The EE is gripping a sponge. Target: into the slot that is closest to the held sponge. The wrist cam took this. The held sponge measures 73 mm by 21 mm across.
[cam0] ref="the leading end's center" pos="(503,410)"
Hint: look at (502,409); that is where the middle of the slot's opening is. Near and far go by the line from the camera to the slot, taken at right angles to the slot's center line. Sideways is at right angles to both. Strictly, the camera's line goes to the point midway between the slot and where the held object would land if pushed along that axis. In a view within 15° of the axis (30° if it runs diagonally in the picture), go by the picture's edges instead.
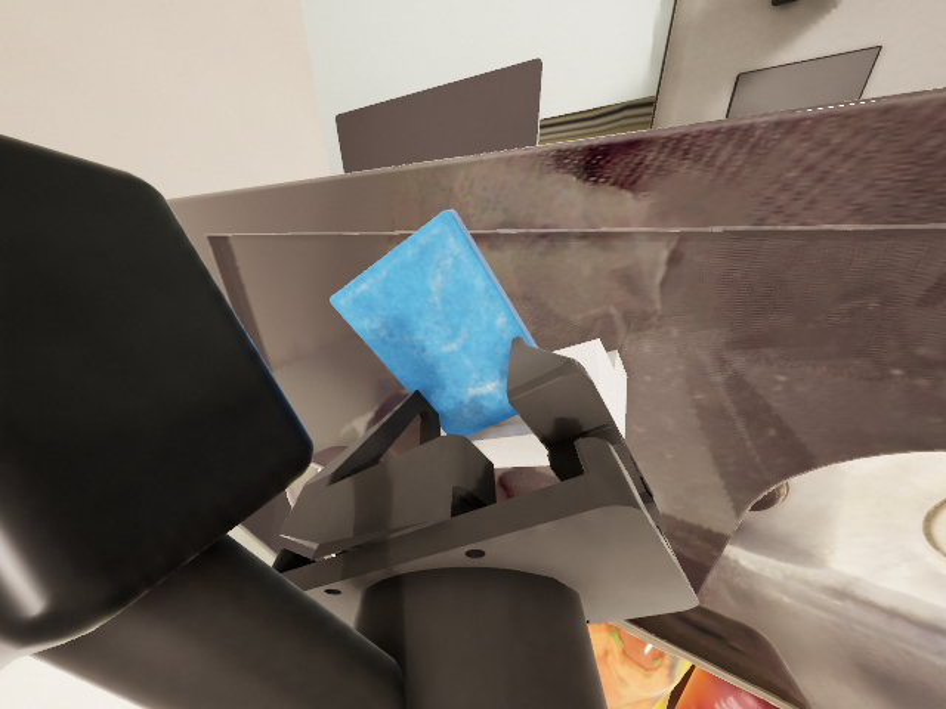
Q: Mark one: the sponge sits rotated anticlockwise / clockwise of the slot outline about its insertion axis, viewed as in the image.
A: anticlockwise
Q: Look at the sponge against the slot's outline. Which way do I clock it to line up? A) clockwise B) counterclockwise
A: A
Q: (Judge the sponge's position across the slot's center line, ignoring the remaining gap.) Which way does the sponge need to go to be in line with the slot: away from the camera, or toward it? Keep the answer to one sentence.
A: It needs to go away from the camera.
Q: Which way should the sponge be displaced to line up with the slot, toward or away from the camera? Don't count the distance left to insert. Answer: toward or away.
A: away
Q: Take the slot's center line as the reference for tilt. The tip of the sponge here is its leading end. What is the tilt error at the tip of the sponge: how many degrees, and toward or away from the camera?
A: 4° toward the camera
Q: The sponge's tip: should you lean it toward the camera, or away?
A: away
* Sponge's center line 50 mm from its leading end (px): (457,348)
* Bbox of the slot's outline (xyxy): [449, 382, 564, 433]
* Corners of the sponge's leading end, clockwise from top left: (457,421), (555,376), (562,397), (453,443)
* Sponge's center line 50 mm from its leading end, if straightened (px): (456,352)
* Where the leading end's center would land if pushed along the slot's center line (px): (504,411)
